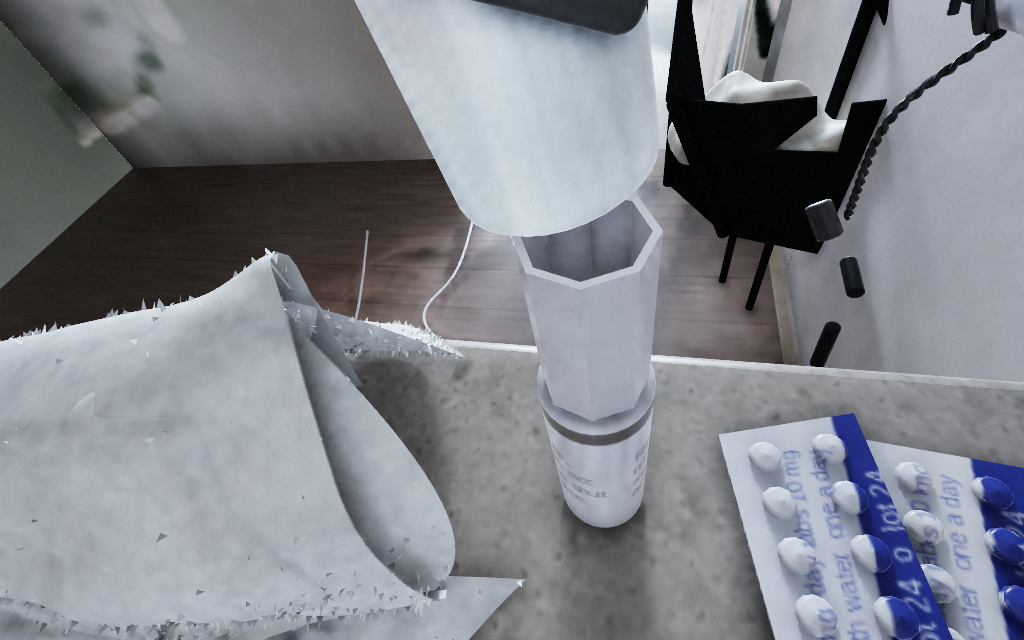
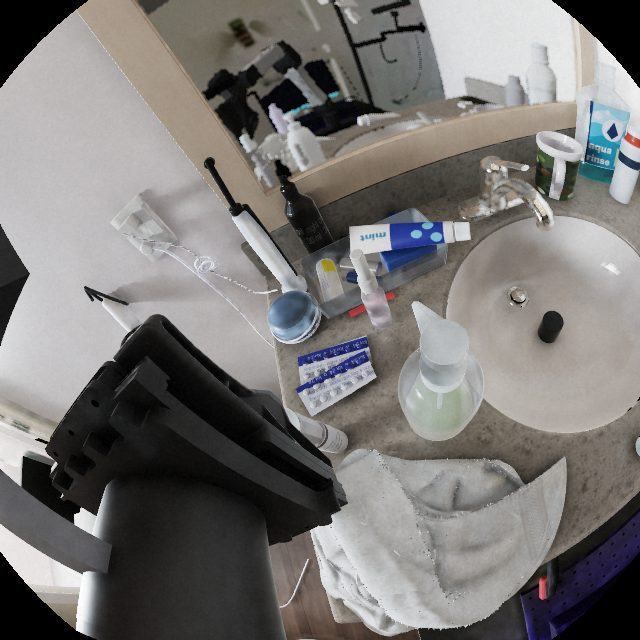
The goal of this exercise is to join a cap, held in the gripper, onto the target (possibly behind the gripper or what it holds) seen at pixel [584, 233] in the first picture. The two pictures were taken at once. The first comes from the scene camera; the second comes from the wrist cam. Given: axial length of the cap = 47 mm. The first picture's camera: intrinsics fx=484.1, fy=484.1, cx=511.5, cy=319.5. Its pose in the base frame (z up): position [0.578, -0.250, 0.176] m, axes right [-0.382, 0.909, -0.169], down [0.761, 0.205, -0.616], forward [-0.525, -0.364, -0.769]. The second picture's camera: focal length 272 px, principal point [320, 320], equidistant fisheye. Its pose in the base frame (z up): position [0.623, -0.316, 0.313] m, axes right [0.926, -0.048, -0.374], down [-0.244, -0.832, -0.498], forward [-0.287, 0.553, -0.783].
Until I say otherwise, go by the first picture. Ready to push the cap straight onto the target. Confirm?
Not yet. Swing the cap's rear end 9° right, pivoting on its leading end. Move the cap 3.6 mm right. Then guide it straight on.
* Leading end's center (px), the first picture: [555, 173]
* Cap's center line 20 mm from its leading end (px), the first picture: [513, 31]
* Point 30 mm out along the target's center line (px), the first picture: [570, 40]
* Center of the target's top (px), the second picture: [288, 425]
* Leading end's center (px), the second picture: [282, 426]
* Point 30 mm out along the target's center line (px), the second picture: [268, 417]
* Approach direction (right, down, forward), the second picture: [0.37, 0.50, 0.78]
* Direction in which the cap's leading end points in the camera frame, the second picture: [0.33, 0.38, 0.87]
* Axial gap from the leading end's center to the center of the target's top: 12.2 mm
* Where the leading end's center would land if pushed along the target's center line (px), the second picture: [290, 429]
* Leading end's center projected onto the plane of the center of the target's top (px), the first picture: [563, 235]

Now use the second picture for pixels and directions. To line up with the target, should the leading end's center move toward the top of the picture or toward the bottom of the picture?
Up

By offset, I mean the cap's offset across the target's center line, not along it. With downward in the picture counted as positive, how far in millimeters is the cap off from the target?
+2.5 mm
